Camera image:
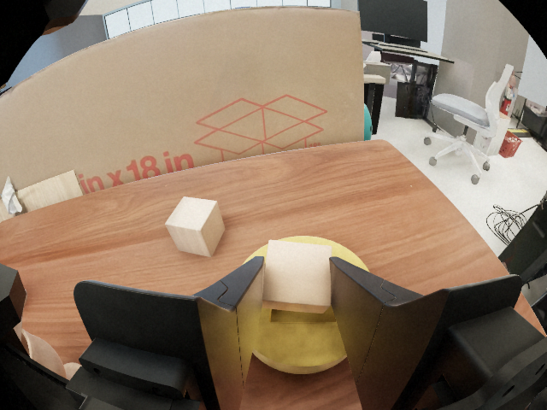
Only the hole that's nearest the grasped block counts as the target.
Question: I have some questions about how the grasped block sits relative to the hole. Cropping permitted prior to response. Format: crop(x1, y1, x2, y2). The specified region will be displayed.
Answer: crop(220, 230, 380, 390)
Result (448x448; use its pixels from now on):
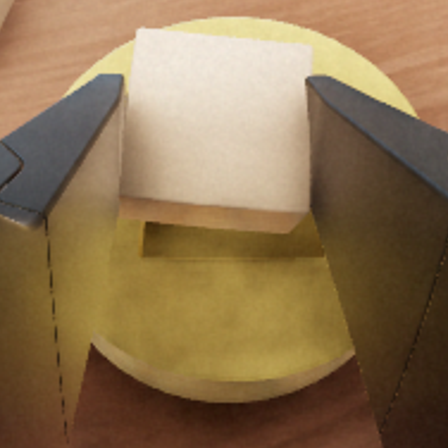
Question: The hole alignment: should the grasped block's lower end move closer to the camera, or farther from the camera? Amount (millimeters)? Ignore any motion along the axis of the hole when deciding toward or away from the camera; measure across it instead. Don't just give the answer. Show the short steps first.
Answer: Bottom at (210, 148), hole at (237, 174)
Gap along the axis ≈ 8.9 mm
Pushed straight in, it lands at (209, 171)
Its miss has a component of 0.9 px farther from the camera
Scale that way ≈ 4.81 px/mm
Offset = 0.9 / 4.81 = 0.2 mm
Final answer: Closer, 0.2 mm
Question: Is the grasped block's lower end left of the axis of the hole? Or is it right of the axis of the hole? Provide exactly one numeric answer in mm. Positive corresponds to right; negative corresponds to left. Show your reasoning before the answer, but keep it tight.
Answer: Bottom at (210, 148), hole at (237, 174)
Gap along the axis ≈ 8.9 mm
Pushed straight in, it lands at (209, 171)
Its miss has a component of 28.0 px left
Scale that way ≈ 5.49 px/mm
Offset = 28.0 / 5.49 = 5.1 mm
Final answer: -5.1
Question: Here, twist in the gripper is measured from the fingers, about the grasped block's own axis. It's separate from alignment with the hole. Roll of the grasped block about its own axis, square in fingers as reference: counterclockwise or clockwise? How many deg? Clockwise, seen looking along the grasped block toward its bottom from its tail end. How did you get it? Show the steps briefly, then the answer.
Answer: Across its bottom, its midline runs from (126, 139) to (293, 155)
Square in the fingers, that would run from (126, 147) to (293, 147)
So it's rolled about 6° clockwise
Final answer: Clockwise, 6°
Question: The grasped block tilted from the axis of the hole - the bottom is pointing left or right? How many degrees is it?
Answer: Left, 5°
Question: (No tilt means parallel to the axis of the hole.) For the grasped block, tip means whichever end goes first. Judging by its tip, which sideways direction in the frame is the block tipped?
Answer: Left
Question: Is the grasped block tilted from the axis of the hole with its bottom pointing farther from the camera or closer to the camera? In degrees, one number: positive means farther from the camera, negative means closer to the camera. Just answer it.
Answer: 10
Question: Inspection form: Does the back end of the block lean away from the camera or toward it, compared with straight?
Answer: The back end leans 10° toward the camera.
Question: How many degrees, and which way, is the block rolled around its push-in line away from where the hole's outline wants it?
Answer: 4° clockwise.
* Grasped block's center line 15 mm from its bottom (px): (219, 118)
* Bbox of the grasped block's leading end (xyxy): [115, 66, 296, 235]
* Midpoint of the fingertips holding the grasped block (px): (202, 107)
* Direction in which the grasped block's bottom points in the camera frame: [-0.01, 0.59, 0.81]
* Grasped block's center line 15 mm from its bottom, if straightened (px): (212, 101)
